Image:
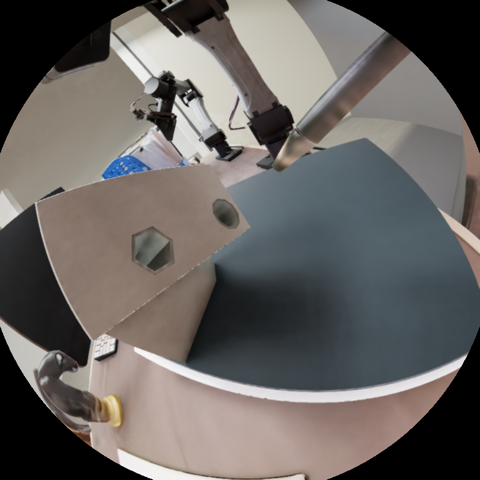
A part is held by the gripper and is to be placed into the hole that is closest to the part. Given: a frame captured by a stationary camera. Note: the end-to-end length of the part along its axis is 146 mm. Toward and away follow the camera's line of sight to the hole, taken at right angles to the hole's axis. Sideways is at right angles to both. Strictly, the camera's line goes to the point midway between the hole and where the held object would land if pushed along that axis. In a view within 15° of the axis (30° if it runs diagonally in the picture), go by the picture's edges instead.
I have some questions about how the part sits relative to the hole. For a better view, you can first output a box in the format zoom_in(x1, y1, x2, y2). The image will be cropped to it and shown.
zoom_in(200, 70, 410, 280)
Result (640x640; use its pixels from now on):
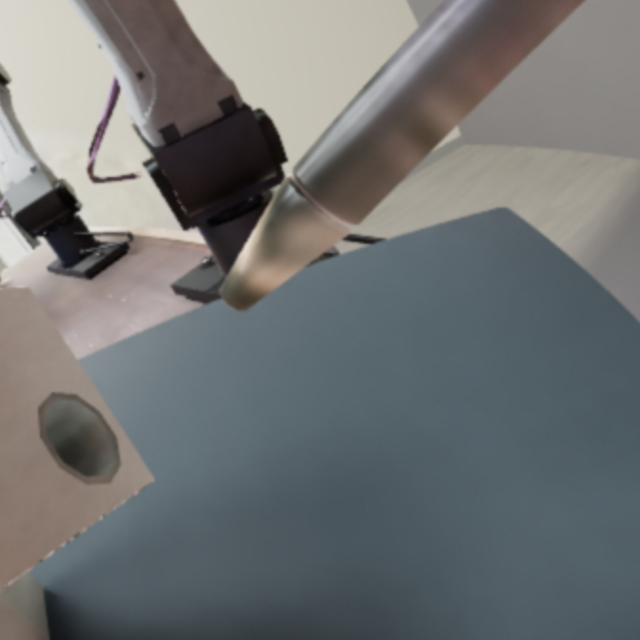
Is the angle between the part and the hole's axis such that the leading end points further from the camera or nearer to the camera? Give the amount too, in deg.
Further, 11°
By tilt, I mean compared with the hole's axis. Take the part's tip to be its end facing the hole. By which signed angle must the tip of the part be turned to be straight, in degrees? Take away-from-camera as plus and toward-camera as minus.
-11°
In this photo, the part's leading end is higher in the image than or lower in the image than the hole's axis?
Higher
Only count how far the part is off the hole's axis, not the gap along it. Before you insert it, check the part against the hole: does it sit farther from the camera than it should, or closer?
Farther
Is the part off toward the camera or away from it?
away
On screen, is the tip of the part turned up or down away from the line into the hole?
down
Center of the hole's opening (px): [81, 437]
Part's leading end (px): [231, 301]
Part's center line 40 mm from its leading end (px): [453, 60]
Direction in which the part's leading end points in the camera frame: [-0.46, 0.44, 0.77]
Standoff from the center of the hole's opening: 30.0 mm
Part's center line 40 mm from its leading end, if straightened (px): [495, 127]
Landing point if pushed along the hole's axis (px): [77, 418]
